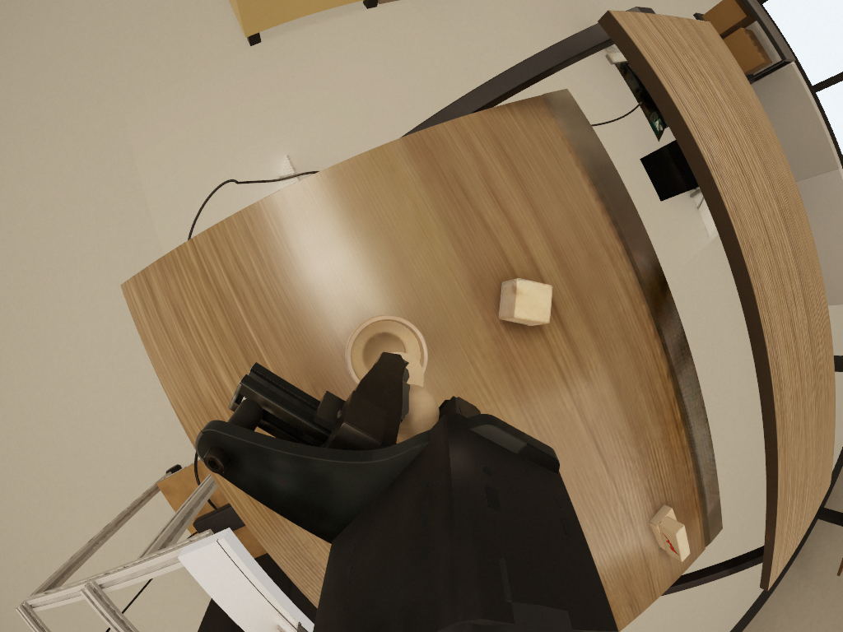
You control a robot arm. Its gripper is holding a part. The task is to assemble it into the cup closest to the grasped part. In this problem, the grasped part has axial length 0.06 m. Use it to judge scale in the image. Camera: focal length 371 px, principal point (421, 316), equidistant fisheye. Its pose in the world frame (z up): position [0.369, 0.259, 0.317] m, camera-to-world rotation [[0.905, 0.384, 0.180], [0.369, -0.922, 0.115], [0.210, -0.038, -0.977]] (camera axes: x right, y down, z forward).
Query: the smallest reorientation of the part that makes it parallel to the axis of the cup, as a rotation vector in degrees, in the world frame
[-8, 0, 0]
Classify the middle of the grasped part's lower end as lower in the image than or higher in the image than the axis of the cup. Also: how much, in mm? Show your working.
Leading end at (397, 377), cup at (387, 356)
Gap along the axis ≈ 36.6 mm
Pushed straight in, it lands at (388, 369)
Its miss has a component of 13.1 px down in the image
Scale that way ≈ 1.73 px/mm
Offset = 13.1 / 1.73 = 7.6 mm
Final answer: Lower, 7.6 mm
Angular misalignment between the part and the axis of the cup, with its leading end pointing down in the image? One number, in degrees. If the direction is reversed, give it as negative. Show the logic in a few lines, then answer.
Leading end at (397, 377)
50 mm back along its center line: (410, 413)
If it were straight, that would be at (419, 395)
The difference has a component of 17.9 px down in the image
At about 2.8 px/mm, that's 17.9 / 2.8 = 6.4 mm
Its back end leans asin(6.4 / 50) = 7° that way, so its leading end points up in the image
Final answer: -7
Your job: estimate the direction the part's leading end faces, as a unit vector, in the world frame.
[0.01, 0.14, -0.99]
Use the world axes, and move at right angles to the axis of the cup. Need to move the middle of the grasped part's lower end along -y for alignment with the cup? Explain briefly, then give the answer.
Move right ≈ -0.3 mm, along [0.93, 0.38, 0.00]
Move down in the image ≈ -7.5 mm, along [0.38, -0.93, 0.00]
y: -0.3 × 0.38 + -7.5 × -0.93 = 6.9 mm
Final answer: No
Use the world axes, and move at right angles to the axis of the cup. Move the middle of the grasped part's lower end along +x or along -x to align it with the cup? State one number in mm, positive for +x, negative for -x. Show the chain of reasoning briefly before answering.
Move right ≈ -0.3 mm, along [0.93, 0.38, 0.00]
Move down in the image ≈ -7.5 mm, along [0.38, -0.93, 0.00]
x: -0.3 × 0.93 + -7.5 × 0.38 = -3.1 mm
Final answer: -3.1
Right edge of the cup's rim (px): (424, 356)
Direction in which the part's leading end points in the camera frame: [-0.15, -0.09, 0.98]
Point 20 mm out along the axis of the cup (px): (392, 359)
